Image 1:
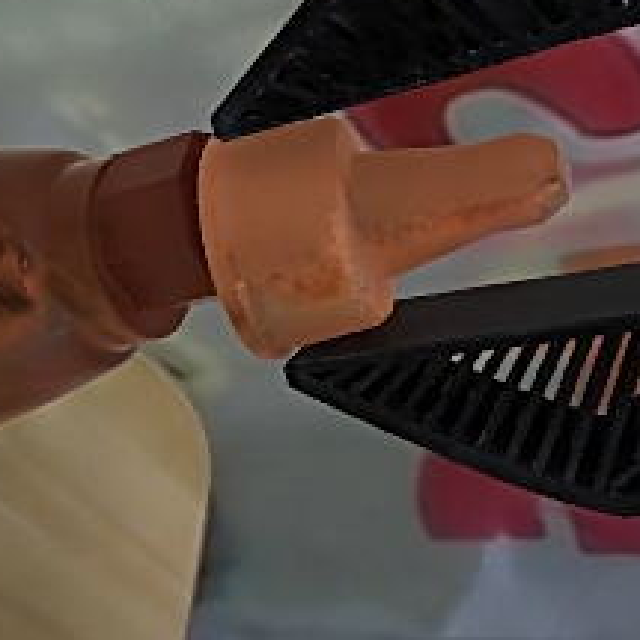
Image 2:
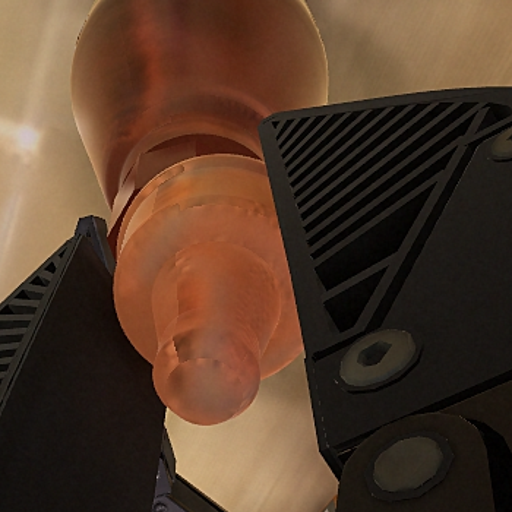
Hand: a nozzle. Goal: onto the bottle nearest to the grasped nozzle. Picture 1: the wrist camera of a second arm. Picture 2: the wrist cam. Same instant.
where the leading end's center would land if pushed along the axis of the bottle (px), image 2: [222, 245]
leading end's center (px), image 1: [243, 247]
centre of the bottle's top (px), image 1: [224, 213]
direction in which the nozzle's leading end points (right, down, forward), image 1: [-0.88, 0.19, 0.43]
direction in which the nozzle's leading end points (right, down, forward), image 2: [0.11, -0.37, 0.92]
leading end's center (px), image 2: [222, 254]
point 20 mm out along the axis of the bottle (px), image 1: [356, 180]
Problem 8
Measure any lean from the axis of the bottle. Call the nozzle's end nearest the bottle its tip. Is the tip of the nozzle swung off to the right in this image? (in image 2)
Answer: Yes.
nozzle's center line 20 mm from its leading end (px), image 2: [216, 308]
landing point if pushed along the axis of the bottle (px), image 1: [226, 251]
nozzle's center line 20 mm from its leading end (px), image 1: [385, 214]
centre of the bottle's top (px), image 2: [185, 246]
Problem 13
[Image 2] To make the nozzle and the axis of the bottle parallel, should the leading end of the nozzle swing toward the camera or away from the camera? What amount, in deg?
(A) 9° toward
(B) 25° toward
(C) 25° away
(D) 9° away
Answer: A
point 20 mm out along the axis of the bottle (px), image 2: [183, 316]
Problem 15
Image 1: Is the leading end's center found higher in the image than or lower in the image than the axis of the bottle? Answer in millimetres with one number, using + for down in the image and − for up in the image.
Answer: 5.3
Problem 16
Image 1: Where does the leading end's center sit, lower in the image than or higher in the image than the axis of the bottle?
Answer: lower
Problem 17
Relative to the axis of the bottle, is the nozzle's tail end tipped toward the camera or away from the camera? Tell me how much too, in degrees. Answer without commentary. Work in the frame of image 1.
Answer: away, 9°
